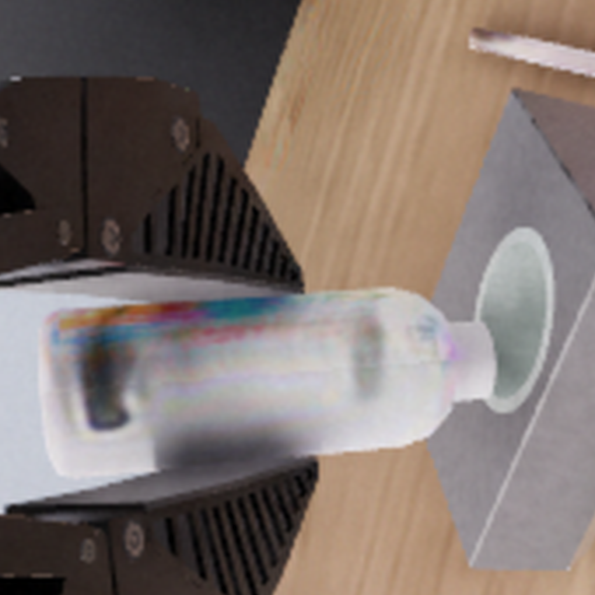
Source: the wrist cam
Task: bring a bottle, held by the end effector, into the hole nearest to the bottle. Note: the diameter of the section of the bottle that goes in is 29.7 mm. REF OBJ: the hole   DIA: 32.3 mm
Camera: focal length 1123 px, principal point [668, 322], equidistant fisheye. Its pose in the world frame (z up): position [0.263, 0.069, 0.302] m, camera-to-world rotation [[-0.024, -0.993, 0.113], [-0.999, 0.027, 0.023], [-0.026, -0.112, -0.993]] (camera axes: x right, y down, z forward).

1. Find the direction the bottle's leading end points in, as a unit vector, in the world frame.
[0.10, -0.87, -0.48]

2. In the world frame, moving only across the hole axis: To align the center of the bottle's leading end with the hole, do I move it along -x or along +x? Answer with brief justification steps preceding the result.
Move toward the bottom of the picture ≈ -8.7 mm, along [-0.99, 0.15, -0.07]
Move to the far side ≈ 1.5 mm, along [0.15, 0.55, -0.82]
x: -8.7 × -0.99 + 1.5 × 0.15 = 8.8 mm
So: +x

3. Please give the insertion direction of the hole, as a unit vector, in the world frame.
[-0.08, -0.82, -0.57]

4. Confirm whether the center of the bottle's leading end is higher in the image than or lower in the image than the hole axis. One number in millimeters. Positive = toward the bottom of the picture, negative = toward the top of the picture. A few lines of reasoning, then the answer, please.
Leading end at [482, 359], hole at [510, 319]
Gap along the axis ≈ 5.7 mm
Pushed straight in, it lands at [508, 362]
Its miss has a component of 42.9 px toward the bottom of the picture
Scale that way ≈ 4.9 px/mm
Offset = 42.9 / 4.9 = 8.8 mm
So: +8.8

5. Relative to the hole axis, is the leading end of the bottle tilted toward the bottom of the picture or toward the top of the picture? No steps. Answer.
up

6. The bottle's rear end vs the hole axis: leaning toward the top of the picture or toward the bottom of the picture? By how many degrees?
down, 11 degrees

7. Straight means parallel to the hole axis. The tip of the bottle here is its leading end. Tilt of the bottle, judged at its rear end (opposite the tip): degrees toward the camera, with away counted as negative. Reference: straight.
-4°

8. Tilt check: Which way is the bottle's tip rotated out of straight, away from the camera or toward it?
The tip is rotated 4° toward the camera.

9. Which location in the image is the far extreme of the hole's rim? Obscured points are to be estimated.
[479, 317]

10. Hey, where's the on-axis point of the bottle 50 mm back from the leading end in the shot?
[235, 380]

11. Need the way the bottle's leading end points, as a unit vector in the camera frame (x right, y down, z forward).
[0.88, -0.07, 0.47]
